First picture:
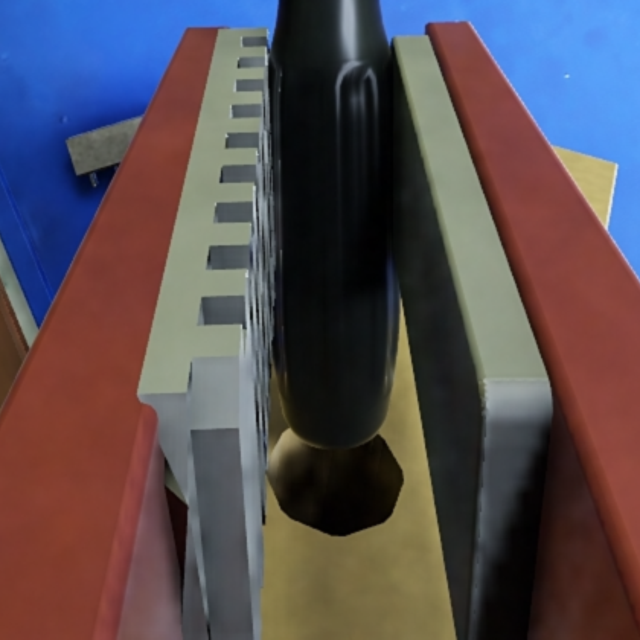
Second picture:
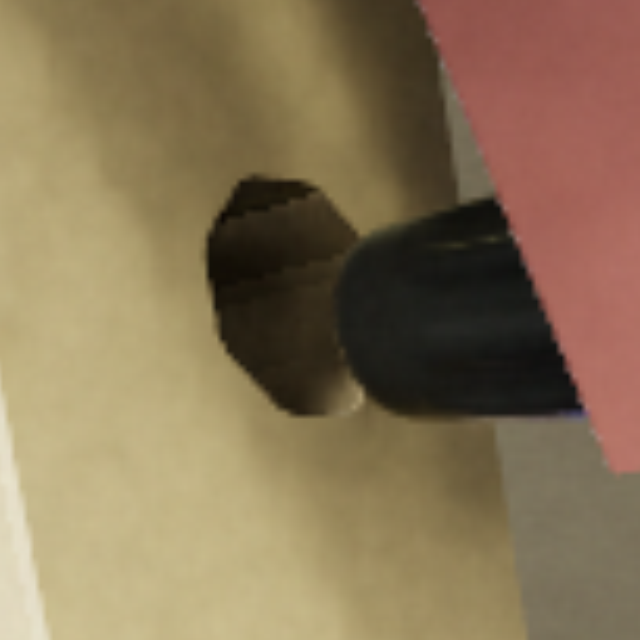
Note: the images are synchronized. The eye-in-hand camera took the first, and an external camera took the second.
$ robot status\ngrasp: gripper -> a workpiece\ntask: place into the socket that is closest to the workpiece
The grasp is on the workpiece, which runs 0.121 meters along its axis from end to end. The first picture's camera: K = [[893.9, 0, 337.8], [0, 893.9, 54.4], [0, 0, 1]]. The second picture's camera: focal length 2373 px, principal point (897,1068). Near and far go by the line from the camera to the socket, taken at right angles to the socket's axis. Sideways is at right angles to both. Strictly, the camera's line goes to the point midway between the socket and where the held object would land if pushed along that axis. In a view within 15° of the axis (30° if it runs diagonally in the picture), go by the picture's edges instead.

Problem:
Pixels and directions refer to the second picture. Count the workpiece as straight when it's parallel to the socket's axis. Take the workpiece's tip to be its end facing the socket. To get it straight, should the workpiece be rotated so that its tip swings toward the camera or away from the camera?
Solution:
Away from the camera
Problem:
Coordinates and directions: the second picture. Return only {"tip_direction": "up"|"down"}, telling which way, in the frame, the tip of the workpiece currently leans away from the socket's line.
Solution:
{"tip_direction": "up"}
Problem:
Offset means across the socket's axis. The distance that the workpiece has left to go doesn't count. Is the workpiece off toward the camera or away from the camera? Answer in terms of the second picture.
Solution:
away from the camera
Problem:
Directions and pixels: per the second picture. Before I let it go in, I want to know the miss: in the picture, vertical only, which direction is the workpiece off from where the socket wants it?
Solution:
Down
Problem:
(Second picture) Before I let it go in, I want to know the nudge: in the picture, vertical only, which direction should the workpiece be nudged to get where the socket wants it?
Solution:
Up
